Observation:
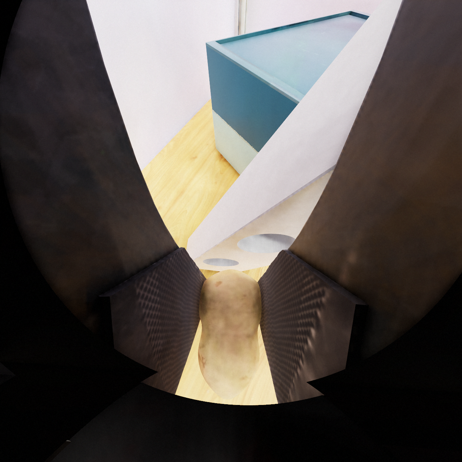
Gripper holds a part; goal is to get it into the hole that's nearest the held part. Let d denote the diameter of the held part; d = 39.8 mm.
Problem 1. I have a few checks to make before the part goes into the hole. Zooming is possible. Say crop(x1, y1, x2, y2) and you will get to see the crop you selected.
crop(130, 232, 360, 462)
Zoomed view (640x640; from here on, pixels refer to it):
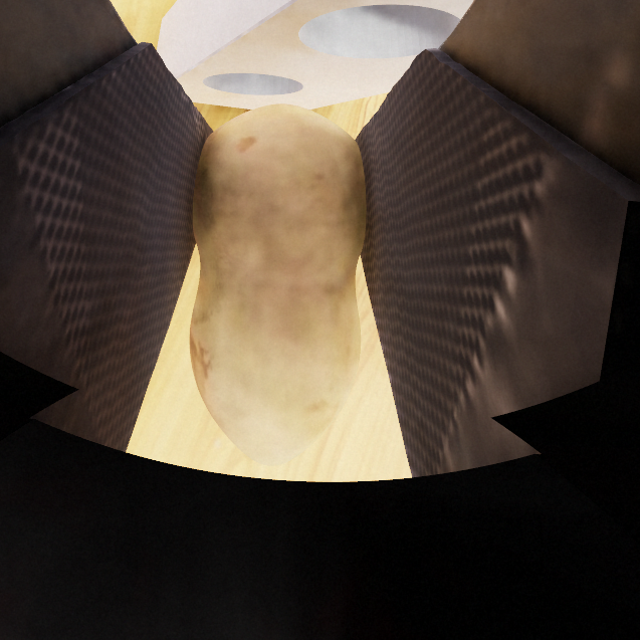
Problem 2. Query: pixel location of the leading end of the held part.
[284, 104]
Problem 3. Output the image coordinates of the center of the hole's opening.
[378, 36]
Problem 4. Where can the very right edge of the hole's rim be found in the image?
[462, 36]
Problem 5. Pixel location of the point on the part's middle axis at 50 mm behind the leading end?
[272, 387]
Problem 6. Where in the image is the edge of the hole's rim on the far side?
[371, 58]
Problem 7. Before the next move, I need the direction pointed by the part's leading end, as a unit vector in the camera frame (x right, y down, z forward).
[0.04, -0.91, 0.42]
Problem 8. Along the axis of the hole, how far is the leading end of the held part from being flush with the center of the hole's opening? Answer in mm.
18.4 mm
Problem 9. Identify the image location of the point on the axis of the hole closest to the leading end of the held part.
[383, 110]
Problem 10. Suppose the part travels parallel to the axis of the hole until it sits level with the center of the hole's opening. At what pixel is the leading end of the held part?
[286, 30]
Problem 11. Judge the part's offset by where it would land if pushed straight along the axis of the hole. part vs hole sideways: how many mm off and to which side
23.1 mm, left
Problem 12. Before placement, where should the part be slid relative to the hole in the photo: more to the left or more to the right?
It should be slid more to the right.
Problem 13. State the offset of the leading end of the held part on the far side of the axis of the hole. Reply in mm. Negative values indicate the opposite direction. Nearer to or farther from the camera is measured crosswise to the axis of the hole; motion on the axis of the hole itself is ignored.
-5.0
